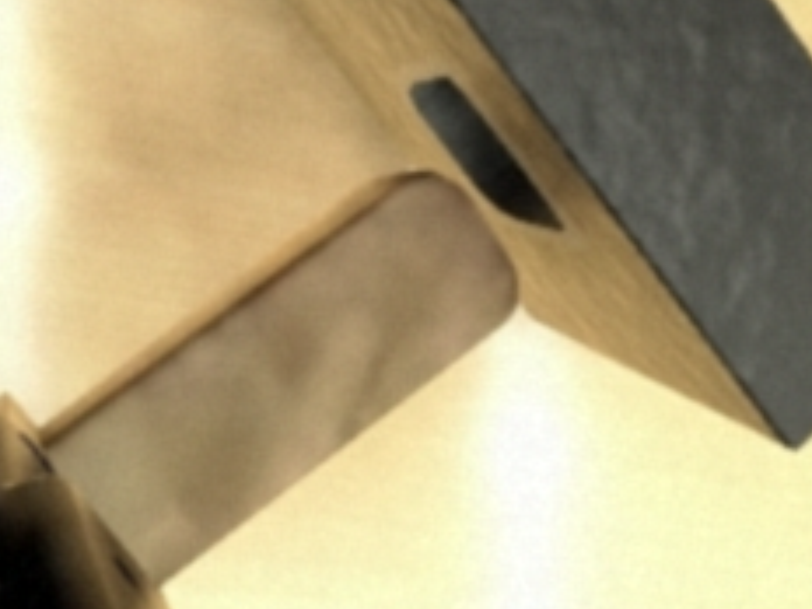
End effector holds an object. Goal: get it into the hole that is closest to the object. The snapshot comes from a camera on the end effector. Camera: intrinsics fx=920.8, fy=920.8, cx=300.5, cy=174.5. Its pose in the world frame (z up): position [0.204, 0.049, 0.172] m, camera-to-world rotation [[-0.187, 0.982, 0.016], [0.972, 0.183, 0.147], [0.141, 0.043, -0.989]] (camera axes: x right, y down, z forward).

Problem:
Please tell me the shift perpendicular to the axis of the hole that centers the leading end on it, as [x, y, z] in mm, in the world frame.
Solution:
[-4.4, -5.2, 4.0]

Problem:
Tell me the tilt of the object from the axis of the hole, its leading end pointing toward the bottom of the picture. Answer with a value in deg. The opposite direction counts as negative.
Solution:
+1

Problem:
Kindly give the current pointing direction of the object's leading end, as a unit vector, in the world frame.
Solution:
[-0.70, 0.68, -0.22]

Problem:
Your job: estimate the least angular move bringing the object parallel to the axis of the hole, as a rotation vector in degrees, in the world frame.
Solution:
[8, 10, 4]

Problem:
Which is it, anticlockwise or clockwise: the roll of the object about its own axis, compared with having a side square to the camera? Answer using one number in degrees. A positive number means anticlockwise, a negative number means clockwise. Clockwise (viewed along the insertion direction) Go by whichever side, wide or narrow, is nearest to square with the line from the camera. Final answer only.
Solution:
-18

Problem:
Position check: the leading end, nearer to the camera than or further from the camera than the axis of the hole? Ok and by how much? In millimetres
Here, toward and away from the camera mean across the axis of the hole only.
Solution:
5.5 mm further

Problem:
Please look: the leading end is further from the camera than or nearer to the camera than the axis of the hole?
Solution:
Further

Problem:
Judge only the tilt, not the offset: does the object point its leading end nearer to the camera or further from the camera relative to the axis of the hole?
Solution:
Further
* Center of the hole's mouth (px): [477, 153]
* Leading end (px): [451, 224]
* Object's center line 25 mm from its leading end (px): [327, 326]
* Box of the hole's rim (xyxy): [409, 77, 563, 230]
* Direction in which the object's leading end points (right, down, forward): [0.76, -0.57, 0.31]
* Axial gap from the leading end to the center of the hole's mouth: 8.8 mm
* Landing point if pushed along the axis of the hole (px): [495, 187]
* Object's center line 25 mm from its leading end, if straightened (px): [323, 330]
